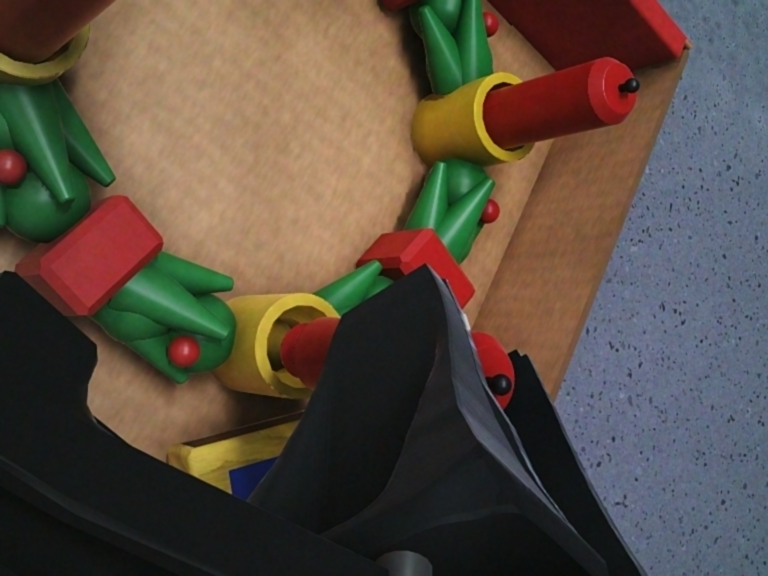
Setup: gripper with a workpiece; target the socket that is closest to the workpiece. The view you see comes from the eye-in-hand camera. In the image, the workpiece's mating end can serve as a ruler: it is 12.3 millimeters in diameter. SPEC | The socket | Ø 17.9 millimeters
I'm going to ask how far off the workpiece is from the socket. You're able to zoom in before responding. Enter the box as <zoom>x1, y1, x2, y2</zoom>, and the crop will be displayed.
<zoom>230, 280, 400, 450</zoom>
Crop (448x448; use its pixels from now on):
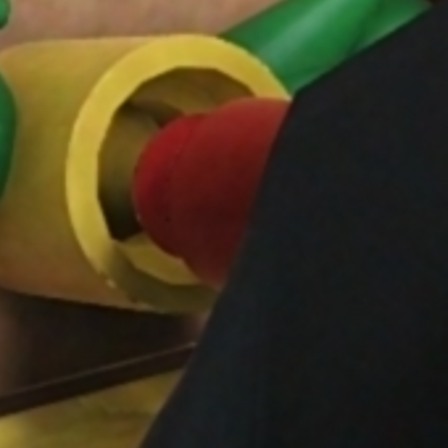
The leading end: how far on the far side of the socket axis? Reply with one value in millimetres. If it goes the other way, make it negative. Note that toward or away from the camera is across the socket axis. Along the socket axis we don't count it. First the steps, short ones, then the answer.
Leading end at [189, 185], socket at [193, 175]
Gap along the axis ≈ 4.3 mm
Pushed straight in, it lands at [164, 184]
Its miss has a component of 28.3 px nearer to the camera
Scale that way ≈ 10.19 px/mm
Offset = 28.3 / 10.19 = 2.8 mm
Final answer: -2.8
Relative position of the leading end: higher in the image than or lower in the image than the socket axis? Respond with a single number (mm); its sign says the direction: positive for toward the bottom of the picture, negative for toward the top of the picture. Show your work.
Leading end at [189, 185], socket at [193, 175]
Gap along the axis ≈ 4.3 mm
Pushed straight in, it lands at [164, 184]
Its miss has a component of 10.5 px toward the bottom of the picture
Scale that way ≈ 11.78 px/mm
Offset = 10.5 / 11.78 = 0.9 mm
Final answer: 0.9
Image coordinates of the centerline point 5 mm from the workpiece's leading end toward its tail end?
[220, 190]
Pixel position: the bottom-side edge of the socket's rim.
[186, 284]
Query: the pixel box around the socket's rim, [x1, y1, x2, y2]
[97, 67, 284, 283]
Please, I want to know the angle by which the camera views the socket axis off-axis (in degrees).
31 degrees
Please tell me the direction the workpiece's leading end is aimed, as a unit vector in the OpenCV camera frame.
[-0.57, -0.03, 0.82]
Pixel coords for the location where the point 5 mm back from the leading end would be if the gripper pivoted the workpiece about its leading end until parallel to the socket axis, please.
[221, 187]
